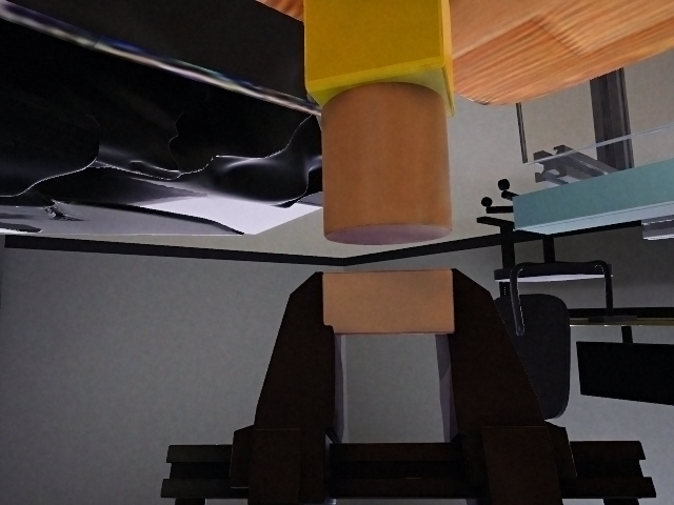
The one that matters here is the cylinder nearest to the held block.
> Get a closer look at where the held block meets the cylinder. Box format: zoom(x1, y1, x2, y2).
zoom(280, 180, 500, 400)
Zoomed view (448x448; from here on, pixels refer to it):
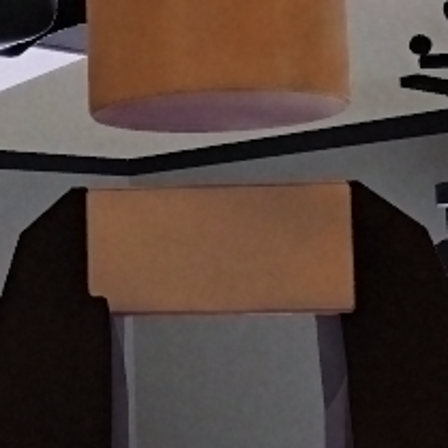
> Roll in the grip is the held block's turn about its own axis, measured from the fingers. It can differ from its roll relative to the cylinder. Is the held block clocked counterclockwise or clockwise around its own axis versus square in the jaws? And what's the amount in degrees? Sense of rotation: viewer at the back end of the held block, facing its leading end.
2° counterclockwise
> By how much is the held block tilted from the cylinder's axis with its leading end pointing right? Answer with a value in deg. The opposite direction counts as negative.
0
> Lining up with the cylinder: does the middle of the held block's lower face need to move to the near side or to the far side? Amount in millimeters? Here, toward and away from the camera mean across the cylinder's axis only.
16.7 mm to the near side
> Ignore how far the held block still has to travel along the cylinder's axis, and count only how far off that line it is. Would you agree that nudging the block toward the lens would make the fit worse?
No
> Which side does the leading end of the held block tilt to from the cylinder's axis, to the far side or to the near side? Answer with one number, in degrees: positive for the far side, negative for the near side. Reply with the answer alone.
3
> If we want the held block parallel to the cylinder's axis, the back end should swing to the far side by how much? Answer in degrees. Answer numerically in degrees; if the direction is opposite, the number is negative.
3
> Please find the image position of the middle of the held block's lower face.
(216, 197)
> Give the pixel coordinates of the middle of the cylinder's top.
(218, 115)
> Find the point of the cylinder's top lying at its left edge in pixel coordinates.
(89, 120)
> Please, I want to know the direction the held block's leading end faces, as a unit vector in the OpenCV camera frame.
[-0.01, -0.99, 0.17]
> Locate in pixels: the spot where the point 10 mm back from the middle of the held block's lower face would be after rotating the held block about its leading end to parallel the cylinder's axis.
(219, 276)
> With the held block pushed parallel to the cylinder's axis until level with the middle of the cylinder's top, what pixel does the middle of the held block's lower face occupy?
(214, 135)
